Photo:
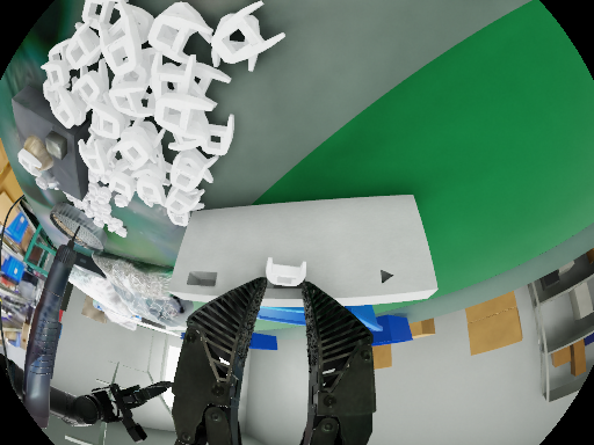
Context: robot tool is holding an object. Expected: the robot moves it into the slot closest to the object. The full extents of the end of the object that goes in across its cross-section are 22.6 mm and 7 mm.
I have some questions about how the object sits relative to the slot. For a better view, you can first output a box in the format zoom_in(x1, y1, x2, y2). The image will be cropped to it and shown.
zoom_in(250, 230, 370, 350)
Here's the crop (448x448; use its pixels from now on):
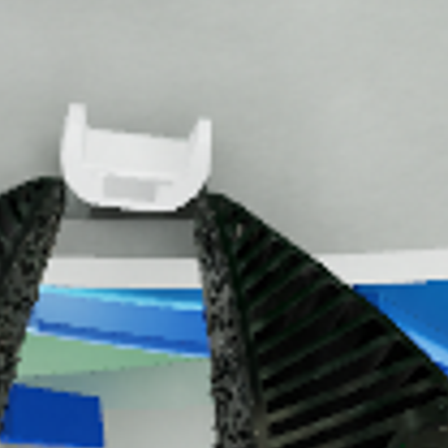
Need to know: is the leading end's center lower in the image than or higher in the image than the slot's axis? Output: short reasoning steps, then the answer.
Leading end at x=129, y=191, slot at x=133, y=189
Gap along the axis ≈ 4.6 mm
Pushed straight in, it lands at x=134, y=199
Its miss has a component of 9.6 px down in the image
Scale that way ≈ 5.08 px/mm
Offset = 9.6 / 5.08 = 1.9 mm
Answer: Lower
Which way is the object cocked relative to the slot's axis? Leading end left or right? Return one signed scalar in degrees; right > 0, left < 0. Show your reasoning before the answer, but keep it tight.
Leading end at x=129, y=191
20 mm back along its center line: x=135, y=153
If it were straight, that would be at x=100, y=147
The difference has a component of 33.5 px right
At about 6.21 px/mm, that's 33.5 / 6.21 = 5.4 mm
Its tail end leans asin(5.4 / 20) = 16° that way, so its leading end points left
Answer: -16
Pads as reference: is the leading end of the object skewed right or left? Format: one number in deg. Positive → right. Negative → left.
-2
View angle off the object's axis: 17 degrees
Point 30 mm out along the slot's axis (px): x=90, y=123
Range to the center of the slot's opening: 15.7 cm
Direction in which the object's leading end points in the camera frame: [-0.10, 0.53, 0.84]
